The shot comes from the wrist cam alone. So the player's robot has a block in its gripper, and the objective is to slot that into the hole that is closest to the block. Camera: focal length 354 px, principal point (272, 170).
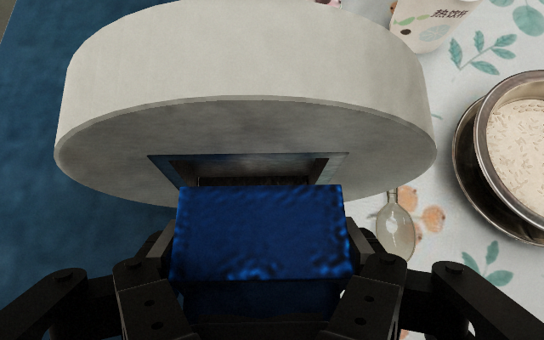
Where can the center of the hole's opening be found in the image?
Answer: (251, 180)
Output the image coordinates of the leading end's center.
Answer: (261, 217)
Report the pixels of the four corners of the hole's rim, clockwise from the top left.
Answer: (167, 160), (329, 157), (309, 194), (196, 196)
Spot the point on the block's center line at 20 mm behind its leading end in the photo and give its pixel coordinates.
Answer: (262, 260)
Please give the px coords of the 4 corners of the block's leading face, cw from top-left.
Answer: (179, 186), (341, 184), (320, 240), (204, 242)
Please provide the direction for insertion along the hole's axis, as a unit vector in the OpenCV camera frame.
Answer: [-0.03, -0.96, 0.29]
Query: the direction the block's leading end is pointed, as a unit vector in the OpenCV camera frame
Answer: [-0.02, -0.86, 0.51]
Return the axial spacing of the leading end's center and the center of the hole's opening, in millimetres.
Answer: 19
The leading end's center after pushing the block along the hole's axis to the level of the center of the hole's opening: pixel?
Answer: (261, 178)
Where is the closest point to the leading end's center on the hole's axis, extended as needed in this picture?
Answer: (251, 219)
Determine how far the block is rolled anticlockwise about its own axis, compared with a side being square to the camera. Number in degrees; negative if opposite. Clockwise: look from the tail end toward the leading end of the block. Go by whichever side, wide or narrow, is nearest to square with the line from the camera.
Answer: 0
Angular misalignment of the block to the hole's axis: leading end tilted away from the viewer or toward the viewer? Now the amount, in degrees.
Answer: 14 degrees away
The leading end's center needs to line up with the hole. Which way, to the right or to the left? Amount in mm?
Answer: 5 mm left
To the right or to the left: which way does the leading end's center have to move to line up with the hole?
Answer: left
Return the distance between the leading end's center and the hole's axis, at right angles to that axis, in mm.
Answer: 6
